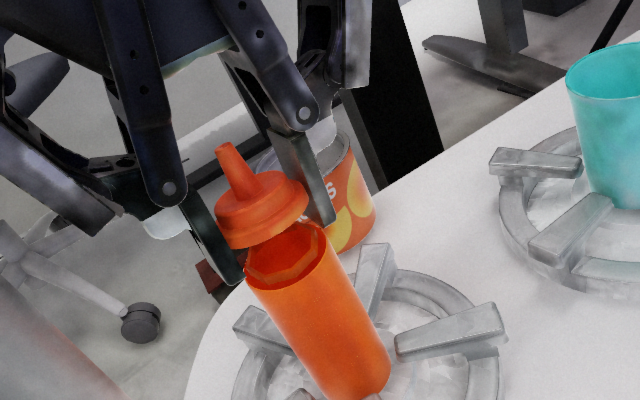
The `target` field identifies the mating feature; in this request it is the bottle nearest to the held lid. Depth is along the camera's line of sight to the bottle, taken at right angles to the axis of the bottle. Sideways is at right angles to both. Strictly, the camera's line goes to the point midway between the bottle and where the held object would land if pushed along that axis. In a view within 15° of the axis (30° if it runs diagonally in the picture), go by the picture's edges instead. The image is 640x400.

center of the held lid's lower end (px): x=264, y=219
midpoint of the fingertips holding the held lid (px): x=274, y=243
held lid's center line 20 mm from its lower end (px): x=238, y=171
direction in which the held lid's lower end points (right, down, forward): [0.40, 0.83, 0.39]
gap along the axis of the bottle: 17 mm
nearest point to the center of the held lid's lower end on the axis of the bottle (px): x=261, y=215
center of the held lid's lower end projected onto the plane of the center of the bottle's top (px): x=283, y=252
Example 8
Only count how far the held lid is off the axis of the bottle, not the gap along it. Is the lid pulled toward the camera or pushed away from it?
pulled
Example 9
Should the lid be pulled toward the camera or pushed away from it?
pushed
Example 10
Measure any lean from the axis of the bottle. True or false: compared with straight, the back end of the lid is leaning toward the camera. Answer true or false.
false
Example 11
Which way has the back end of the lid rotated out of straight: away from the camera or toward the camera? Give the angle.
Away from the camera, 11°
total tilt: 11°
